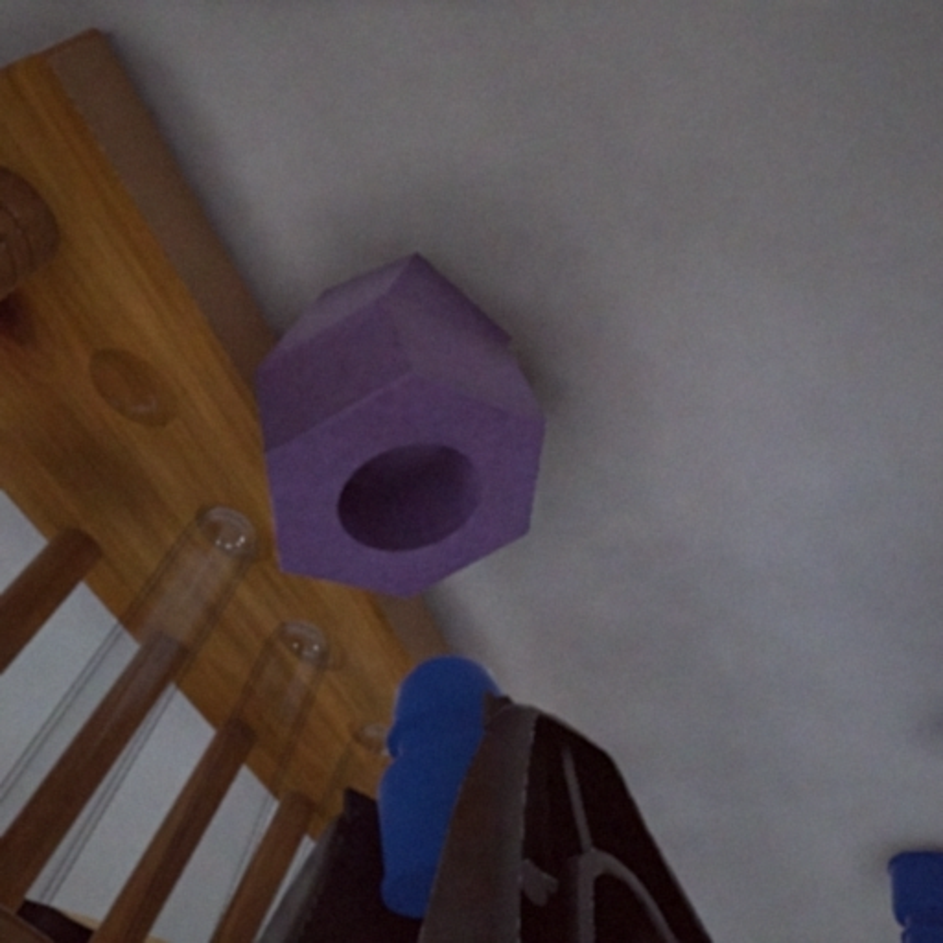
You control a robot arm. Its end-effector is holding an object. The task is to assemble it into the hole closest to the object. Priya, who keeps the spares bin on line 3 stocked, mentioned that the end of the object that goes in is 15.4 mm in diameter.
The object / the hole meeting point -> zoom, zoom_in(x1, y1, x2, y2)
zoom_in(80, 280, 620, 820)
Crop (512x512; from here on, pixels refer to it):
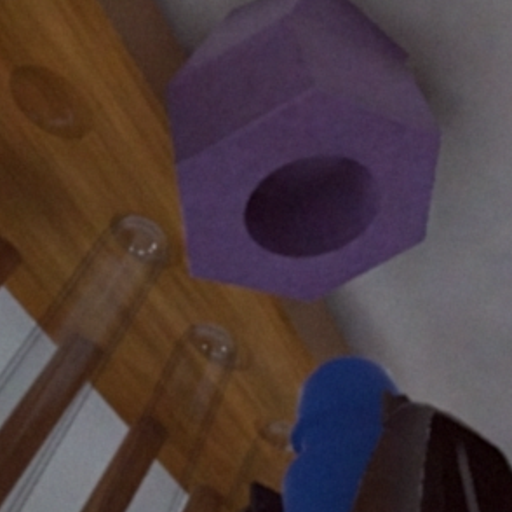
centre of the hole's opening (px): (313, 209)
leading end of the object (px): (343, 373)
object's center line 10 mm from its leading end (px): (360, 463)
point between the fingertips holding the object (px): (365, 484)
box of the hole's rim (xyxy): [244, 155, 381, 257]
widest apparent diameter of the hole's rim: 141 px
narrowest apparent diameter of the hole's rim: 98 px
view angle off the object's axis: 59°
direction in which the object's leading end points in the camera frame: [-0.19, -0.70, 0.69]
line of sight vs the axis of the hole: 46°
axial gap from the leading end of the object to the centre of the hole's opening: 24.4 mm
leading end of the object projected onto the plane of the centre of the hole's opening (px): (298, 214)
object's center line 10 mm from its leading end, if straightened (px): (367, 459)
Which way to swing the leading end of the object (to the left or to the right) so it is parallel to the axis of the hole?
left
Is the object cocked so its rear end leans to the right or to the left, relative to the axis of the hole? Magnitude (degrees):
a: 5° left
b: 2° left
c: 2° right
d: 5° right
a
